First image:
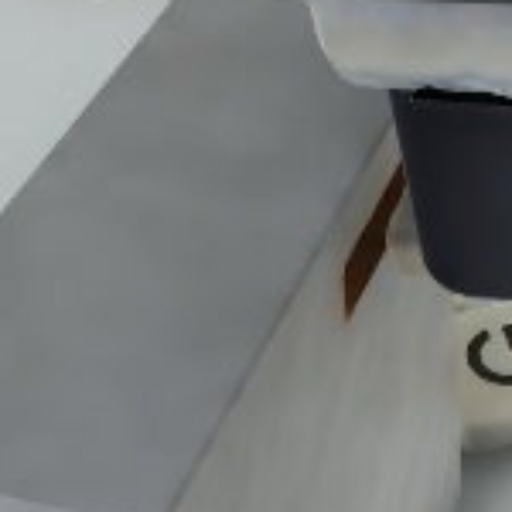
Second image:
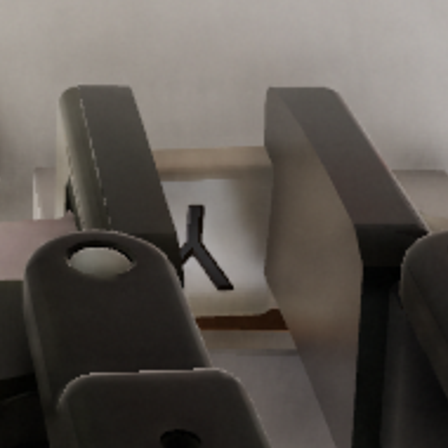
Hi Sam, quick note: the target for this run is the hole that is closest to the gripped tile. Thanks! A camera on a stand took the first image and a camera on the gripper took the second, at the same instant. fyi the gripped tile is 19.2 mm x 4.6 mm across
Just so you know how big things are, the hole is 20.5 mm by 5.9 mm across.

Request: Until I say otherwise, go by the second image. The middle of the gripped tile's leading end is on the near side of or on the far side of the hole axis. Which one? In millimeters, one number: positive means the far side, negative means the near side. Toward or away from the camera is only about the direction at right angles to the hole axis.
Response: -1.8

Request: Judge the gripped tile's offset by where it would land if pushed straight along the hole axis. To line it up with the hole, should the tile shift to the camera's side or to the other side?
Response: the other side

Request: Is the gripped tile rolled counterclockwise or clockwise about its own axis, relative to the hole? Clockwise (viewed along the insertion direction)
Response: counterclockwise

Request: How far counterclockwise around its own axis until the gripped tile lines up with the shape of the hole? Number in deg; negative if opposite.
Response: -5

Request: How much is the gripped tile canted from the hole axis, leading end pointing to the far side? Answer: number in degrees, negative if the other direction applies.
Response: 16

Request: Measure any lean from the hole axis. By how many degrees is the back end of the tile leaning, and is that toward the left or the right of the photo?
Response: 3°, toward the right.

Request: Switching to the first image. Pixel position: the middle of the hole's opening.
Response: (386, 217)

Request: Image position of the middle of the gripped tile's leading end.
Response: (420, 179)

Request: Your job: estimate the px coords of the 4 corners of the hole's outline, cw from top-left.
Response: (423, 119), (425, 171), (347, 323), (342, 269)

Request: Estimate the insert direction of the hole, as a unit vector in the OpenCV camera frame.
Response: [-0.97, -0.17, 0.14]

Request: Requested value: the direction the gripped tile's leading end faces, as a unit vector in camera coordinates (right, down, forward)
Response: [-0.95, 0.04, 0.32]

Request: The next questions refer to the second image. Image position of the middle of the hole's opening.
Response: (218, 318)

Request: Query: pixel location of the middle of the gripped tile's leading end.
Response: (181, 308)

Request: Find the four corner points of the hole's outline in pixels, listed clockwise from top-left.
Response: (122, 307), (306, 309), (318, 330), (128, 328)

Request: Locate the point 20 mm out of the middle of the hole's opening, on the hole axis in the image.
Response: (222, 142)

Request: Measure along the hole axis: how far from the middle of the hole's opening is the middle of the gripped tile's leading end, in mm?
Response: 1.6 mm

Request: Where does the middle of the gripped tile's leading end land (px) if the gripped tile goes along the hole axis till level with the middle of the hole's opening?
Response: (181, 322)

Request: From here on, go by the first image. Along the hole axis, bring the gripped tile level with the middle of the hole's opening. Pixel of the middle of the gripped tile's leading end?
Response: (402, 176)
